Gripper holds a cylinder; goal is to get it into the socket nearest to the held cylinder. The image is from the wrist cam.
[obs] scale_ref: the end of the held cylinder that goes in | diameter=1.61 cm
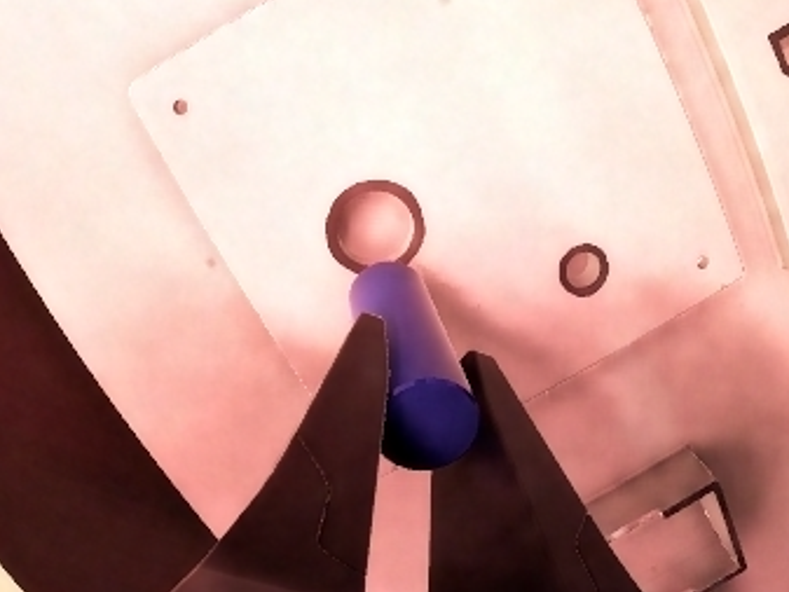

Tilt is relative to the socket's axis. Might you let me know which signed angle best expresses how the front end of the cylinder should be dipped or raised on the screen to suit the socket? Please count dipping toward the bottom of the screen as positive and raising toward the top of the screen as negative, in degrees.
+5°
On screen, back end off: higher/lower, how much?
Lower, 5°
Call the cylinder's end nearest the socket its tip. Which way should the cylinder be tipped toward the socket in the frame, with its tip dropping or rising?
dropping
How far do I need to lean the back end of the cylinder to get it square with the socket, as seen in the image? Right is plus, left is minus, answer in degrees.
-2°
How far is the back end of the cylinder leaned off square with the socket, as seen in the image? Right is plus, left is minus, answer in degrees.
2°
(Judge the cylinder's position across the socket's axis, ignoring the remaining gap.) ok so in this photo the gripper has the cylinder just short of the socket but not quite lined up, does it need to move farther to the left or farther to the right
farther to the left
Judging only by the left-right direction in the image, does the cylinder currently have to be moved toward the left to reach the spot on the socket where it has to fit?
Yes
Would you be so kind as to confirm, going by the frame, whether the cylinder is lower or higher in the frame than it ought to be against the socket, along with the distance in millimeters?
Lower, 11 mm
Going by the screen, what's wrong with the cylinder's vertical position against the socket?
It's low
